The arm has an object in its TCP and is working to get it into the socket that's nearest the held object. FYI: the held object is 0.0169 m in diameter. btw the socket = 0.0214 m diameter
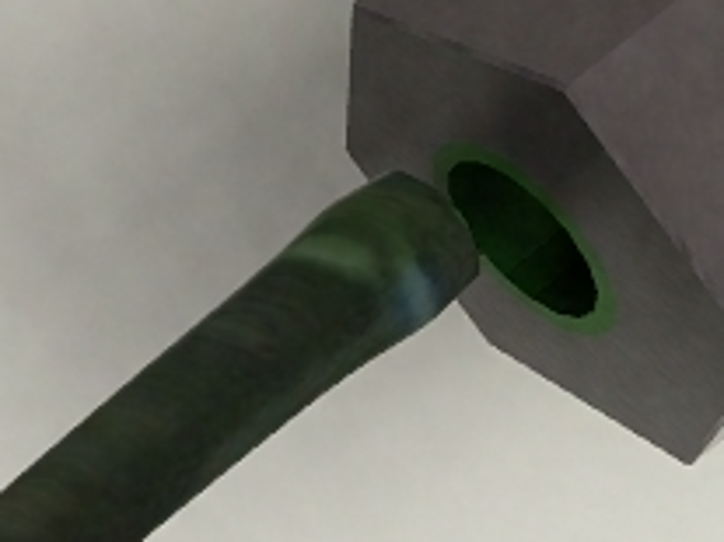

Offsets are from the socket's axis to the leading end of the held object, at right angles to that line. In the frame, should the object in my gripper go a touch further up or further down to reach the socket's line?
down

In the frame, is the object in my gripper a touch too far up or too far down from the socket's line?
up

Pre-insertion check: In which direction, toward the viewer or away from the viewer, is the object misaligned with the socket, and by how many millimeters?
Away from the viewer, 2.3 mm

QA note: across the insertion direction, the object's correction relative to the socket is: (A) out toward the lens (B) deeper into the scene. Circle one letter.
A
